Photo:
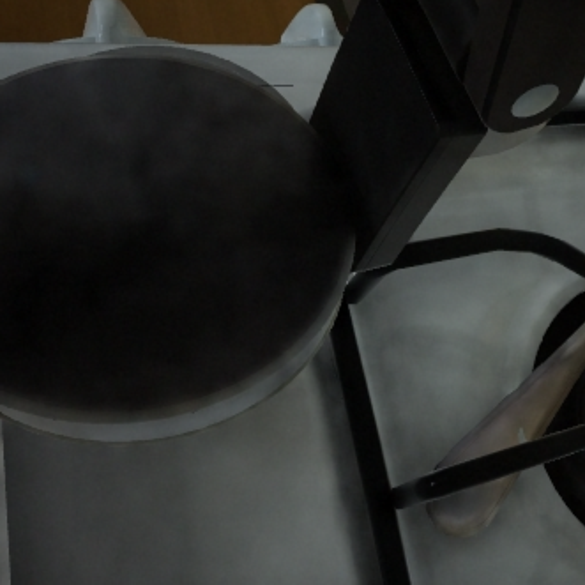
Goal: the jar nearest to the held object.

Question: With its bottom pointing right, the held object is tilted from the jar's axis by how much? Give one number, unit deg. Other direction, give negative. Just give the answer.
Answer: 0.6
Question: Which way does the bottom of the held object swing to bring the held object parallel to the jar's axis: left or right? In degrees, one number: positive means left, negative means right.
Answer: 0.6
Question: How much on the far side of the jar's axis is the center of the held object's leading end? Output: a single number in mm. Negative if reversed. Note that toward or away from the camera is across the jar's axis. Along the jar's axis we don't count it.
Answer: -17.0
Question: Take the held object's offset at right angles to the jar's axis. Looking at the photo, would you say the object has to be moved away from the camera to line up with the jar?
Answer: Yes
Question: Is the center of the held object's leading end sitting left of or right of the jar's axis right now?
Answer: Left
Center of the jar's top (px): (171, 157)
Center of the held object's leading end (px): (158, 261)
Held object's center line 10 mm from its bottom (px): (152, 229)
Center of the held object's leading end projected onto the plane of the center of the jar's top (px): (160, 271)
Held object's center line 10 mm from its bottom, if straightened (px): (153, 230)
